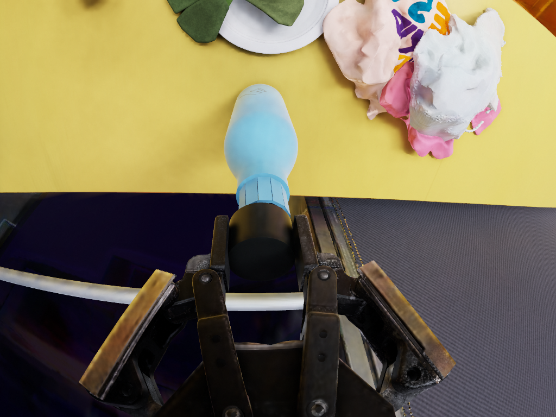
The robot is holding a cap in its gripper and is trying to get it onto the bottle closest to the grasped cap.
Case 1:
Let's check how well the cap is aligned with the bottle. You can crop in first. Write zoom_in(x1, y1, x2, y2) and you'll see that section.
zoom_in(200, 180, 300, 280)
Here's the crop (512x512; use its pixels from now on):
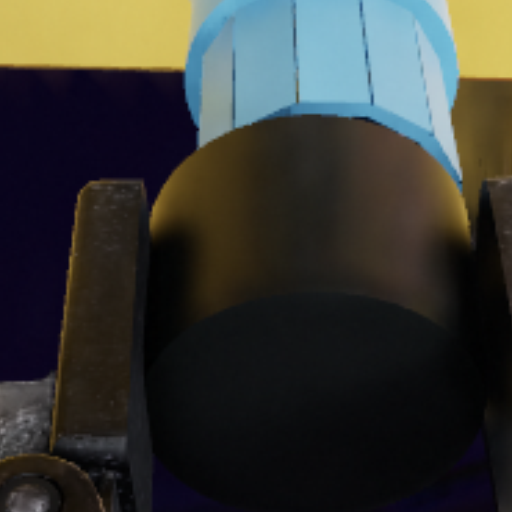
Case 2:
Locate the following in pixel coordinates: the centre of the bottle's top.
x=329, y=209
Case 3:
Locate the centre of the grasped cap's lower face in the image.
x=308, y=241
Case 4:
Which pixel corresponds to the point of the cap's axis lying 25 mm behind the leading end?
x=315, y=404
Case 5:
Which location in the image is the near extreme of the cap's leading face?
x=299, y=112
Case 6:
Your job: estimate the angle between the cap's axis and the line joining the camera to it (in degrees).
42°
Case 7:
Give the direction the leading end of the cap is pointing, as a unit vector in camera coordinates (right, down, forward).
[-0.08, -0.62, 0.78]
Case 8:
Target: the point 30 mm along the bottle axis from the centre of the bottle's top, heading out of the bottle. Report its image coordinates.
x=343, y=402
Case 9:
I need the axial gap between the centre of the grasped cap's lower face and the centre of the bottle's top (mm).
3 mm
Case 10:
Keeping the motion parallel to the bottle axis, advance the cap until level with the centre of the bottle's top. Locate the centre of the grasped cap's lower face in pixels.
x=307, y=222
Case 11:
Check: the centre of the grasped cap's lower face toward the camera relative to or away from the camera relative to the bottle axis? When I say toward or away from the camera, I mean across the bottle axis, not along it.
away
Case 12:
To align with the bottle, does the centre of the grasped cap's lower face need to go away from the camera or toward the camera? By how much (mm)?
toward, 2 mm
